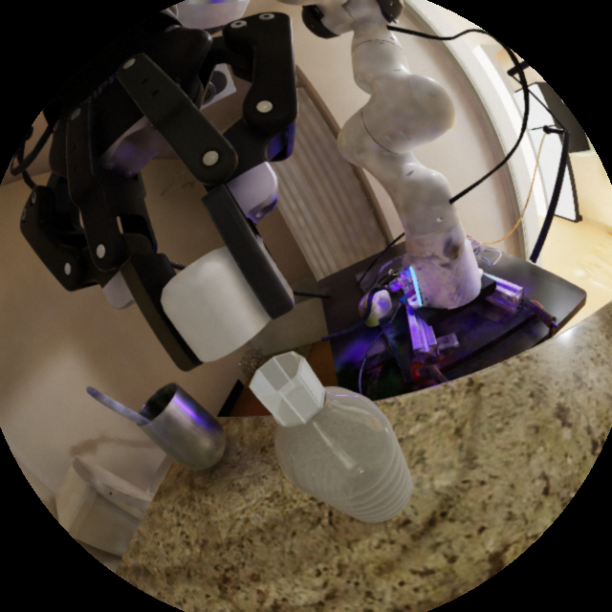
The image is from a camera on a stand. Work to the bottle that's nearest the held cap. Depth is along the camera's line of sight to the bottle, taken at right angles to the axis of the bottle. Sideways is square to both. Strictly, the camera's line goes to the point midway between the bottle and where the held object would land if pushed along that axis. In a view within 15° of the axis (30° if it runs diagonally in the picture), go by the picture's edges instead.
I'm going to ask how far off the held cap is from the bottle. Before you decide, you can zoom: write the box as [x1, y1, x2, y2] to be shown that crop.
[90, 230, 360, 500]
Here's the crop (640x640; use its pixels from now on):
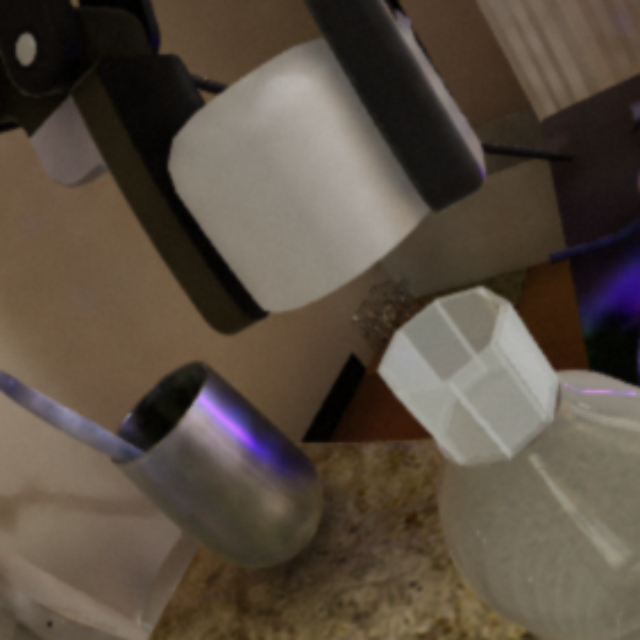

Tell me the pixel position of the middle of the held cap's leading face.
[347, 238]

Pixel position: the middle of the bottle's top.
[441, 337]

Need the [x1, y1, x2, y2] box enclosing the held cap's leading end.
[260, 173, 443, 313]

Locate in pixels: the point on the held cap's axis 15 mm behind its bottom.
[280, 140]

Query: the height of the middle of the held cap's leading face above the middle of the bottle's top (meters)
0.0224

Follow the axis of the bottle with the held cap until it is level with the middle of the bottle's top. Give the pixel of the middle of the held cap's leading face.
[437, 358]

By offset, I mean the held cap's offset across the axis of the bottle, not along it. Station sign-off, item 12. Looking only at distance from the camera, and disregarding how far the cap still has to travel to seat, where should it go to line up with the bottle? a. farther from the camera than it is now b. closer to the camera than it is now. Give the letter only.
a

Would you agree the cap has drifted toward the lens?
Yes

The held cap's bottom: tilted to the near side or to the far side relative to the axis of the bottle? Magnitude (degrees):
1° to the near side

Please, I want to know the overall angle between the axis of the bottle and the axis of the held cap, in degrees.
1
